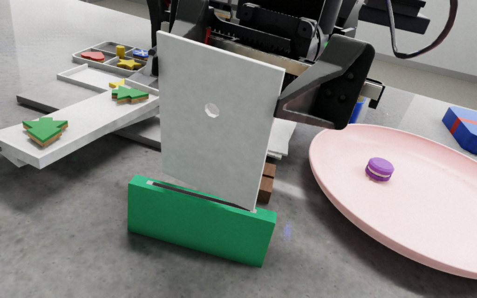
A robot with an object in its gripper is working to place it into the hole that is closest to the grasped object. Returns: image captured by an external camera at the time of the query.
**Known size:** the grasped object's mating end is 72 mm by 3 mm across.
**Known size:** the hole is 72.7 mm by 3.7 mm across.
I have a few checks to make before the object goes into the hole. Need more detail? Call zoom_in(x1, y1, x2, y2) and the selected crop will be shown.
zoom_in(120, 10, 360, 250)
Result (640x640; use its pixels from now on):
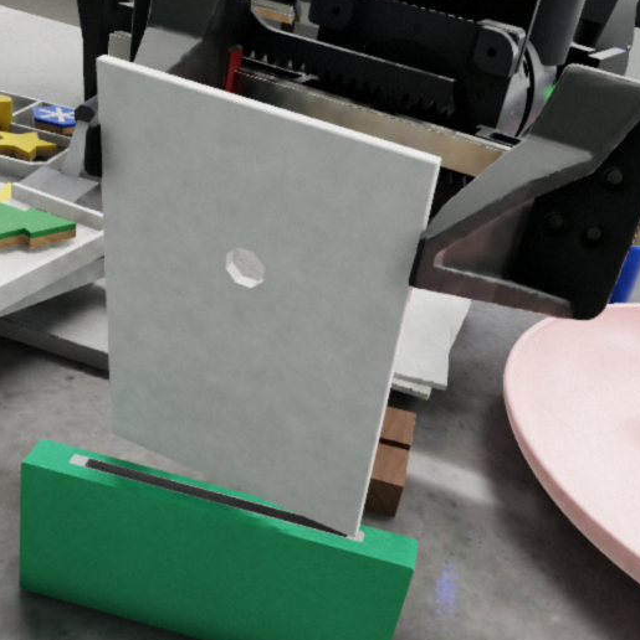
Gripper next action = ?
Swing the object's back end 3 degrees right and 8 degrees farther from the camera, pivoting on its bottom. Turn it 12 degrees counterclockwise, as seen from its back end. Move the object 3.2 mm left and 1.0 mm farther from the camera. Then push it straight in.
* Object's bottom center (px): (230, 481)
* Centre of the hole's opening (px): (215, 497)
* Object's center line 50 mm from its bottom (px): (242, 330)
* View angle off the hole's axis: 50 degrees
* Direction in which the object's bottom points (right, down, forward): [-0.11, 0.76, 0.64]
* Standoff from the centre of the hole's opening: 7.0 mm
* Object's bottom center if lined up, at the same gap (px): (219, 476)
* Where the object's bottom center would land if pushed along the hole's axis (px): (227, 501)
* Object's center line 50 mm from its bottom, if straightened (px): (258, 315)
